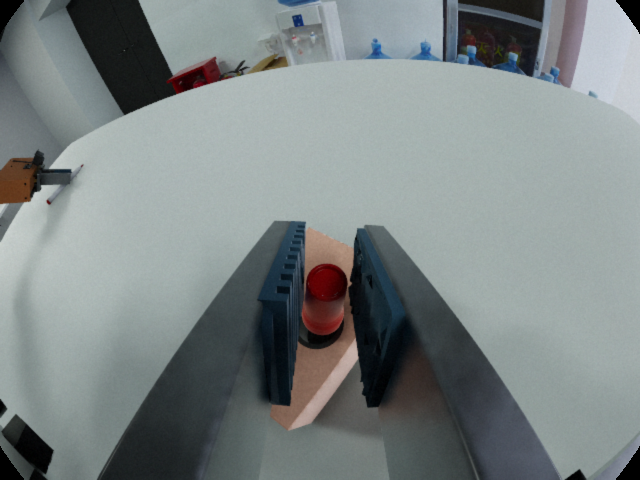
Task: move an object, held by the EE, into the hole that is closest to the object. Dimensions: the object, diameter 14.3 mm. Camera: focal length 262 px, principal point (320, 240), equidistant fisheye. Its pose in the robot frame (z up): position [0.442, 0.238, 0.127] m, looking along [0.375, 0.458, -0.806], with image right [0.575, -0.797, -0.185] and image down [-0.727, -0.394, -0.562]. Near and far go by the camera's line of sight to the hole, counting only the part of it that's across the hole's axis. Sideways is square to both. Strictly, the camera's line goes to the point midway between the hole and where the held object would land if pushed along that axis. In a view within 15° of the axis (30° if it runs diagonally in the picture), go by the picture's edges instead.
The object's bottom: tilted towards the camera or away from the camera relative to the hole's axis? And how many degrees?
Away, 9 degrees

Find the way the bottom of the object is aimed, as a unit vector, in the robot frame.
[-0.08, 0.21, -0.98]

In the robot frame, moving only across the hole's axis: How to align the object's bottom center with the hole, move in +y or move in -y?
+y

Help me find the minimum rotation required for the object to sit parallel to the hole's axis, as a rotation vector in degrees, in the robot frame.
[-12, -5, 0]

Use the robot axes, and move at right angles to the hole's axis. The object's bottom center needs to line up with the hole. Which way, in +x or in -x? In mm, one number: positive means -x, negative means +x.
+2.9

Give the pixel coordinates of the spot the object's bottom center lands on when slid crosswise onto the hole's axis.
(315, 321)

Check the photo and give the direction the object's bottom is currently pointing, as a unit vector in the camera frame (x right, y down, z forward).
[-0.03, 0.52, 0.85]

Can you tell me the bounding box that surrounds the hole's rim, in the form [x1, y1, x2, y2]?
[296, 303, 338, 344]

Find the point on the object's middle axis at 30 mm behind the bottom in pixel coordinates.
(326, 284)

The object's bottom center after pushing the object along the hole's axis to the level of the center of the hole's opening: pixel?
(323, 318)

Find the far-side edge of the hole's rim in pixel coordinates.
(307, 306)

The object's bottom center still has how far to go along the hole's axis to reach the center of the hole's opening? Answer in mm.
2.7 mm

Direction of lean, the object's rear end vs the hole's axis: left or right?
Right

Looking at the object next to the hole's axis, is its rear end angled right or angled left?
Right

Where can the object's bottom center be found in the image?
(322, 315)

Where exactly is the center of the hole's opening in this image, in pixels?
(317, 323)
